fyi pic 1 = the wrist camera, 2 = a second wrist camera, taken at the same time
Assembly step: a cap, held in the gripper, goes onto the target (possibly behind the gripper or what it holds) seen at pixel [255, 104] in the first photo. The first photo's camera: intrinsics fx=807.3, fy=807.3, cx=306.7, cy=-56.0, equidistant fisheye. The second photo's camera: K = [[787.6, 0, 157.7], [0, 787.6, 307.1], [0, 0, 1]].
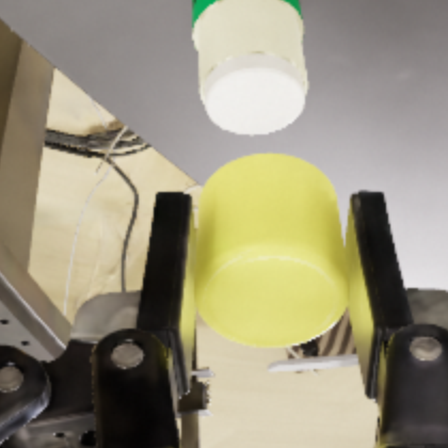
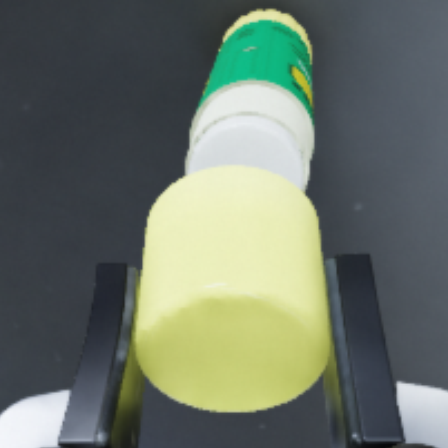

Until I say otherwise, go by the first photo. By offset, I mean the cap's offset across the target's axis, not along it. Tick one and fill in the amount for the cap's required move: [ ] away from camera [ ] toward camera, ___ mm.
Toward camera, 2 mm

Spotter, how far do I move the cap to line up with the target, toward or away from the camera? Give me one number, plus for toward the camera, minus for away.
+2 mm

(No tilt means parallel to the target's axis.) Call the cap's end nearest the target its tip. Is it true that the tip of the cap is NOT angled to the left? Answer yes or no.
yes

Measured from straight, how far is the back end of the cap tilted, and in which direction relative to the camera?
16°, toward the camera

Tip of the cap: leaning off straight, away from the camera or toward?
Away

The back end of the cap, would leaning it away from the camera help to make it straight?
Yes
